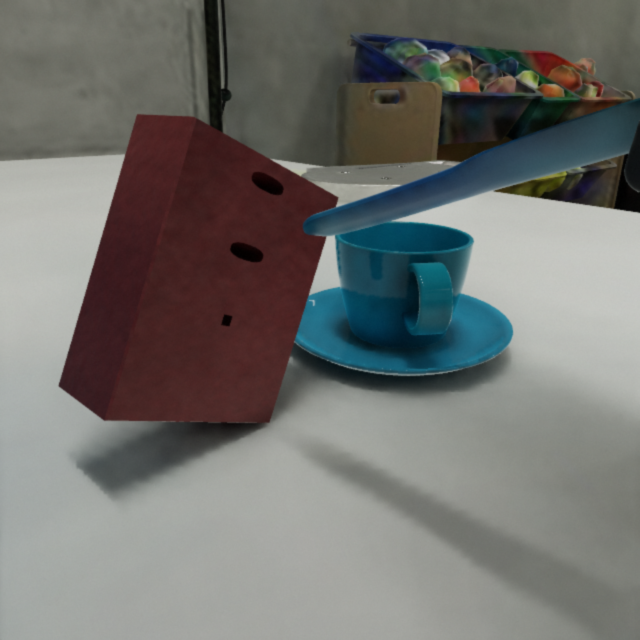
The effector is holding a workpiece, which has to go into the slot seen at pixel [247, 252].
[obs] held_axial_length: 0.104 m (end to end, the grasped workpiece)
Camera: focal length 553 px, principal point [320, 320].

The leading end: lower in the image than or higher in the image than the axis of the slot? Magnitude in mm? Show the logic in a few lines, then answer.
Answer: Leading end at [307, 230], slot at [247, 252]
Gap along the axis ≈ 21.1 mm
Pushed straight in, it lands at [253, 219]
Its miss has a component of 33.9 px up in the image
Scale that way ≈ 3.55 px/mm
Offset = 33.9 / 3.55 = 9.5 mm
Answer: higher, 9.5 mm
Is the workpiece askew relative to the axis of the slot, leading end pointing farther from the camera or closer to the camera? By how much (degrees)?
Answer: farther, 4 degrees
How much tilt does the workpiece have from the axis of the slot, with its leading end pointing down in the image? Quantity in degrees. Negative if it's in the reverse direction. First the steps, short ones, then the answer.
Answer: Leading end at [307, 230]
50 mm back along its center line: [487, 175]
If it were straight, that would be at [486, 269]
The difference has a component of 91.0 px up in the image
At about 5.13 px/mm, that's 91.0 / 5.13 = 17.7 mm
Its tail end leans asin(17.7 / 50) = 21° that way, so its leading end points down in the image
Answer: +21
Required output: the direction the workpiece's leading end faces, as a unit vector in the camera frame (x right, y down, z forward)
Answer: [-0.72, 0.11, 0.68]
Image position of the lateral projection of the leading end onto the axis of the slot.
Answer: [300, 267]
